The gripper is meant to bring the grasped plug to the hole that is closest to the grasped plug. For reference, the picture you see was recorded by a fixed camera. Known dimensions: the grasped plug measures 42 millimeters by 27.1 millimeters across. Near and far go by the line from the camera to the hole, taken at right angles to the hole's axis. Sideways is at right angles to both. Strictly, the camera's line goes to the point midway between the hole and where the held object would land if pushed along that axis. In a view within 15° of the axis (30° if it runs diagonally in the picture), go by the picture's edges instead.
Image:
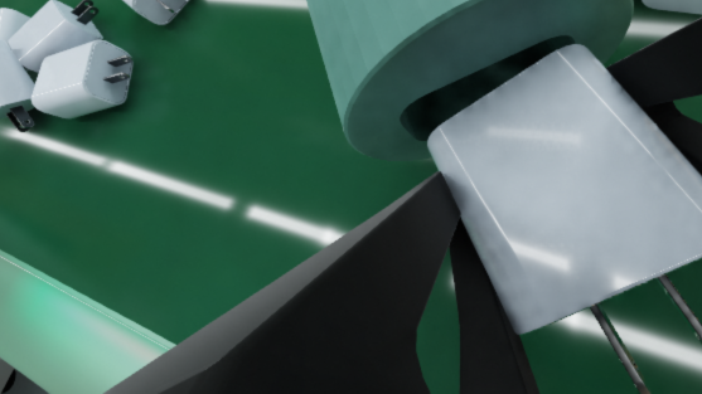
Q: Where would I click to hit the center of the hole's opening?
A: [487, 96]
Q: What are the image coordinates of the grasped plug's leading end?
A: [507, 108]
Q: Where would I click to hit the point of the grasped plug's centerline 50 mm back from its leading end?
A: [650, 327]
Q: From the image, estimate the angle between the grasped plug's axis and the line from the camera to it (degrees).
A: 66 deg
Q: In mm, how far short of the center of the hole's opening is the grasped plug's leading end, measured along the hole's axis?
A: 4.7 mm
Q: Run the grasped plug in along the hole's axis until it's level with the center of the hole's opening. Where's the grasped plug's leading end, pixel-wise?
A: [499, 93]
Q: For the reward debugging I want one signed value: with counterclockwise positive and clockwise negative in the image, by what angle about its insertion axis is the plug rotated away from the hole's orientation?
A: 11°
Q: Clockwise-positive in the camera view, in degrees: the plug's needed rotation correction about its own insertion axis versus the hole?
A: 11°
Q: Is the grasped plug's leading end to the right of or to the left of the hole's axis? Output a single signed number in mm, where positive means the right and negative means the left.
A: 3.0
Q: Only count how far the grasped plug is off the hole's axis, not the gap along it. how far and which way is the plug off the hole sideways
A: 3.0 mm right
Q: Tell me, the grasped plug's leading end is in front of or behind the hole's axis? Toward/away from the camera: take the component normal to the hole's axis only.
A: behind
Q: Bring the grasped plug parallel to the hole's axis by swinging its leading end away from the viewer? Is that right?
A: no
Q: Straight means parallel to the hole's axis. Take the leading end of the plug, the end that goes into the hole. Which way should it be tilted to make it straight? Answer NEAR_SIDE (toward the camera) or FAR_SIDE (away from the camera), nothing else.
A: NEAR_SIDE
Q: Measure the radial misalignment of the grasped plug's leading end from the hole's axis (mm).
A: 3.4 mm
